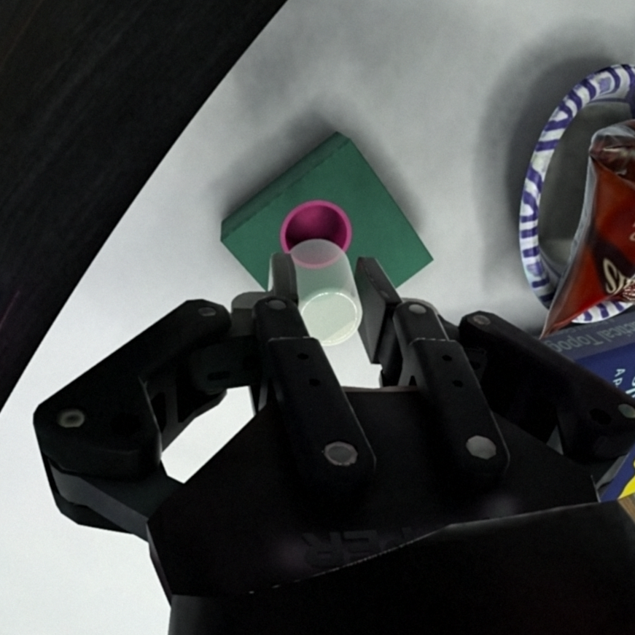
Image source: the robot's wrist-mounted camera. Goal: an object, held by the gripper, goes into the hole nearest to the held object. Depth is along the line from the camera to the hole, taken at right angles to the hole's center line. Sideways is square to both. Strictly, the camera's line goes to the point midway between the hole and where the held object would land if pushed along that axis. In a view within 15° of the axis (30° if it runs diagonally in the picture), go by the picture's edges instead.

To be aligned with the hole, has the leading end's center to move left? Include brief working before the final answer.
Leading end at (315, 271), hole at (316, 235)
Gap along the axis ≈ 36.0 mm
Pushed straight in, it lands at (302, 239)
Its miss has a component of 14.8 px left
Scale that way ≈ 2.2 px/mm
Offset = 14.8 / 2.2 = 6.7 mm
Answer: No
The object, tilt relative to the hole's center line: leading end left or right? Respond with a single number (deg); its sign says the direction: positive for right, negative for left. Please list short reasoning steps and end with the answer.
Leading end at (315, 271)
30 mm back along its center line: (326, 310)
If it were straight, that would be at (330, 308)
The difference has a component of 4.1 px left
At about 3.05 px/mm, that's 4.1 / 3.05 = 1.3 mm
Its rear end leans asin(1.3 / 30) = 2° that way, so its leading end points right
Answer: 2
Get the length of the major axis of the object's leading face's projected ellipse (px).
69 px
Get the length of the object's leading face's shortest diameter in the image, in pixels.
62 px
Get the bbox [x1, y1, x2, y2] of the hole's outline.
[285, 205, 347, 264]
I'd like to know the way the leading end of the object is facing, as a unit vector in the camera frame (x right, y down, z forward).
[-0.01, -0.37, 0.93]
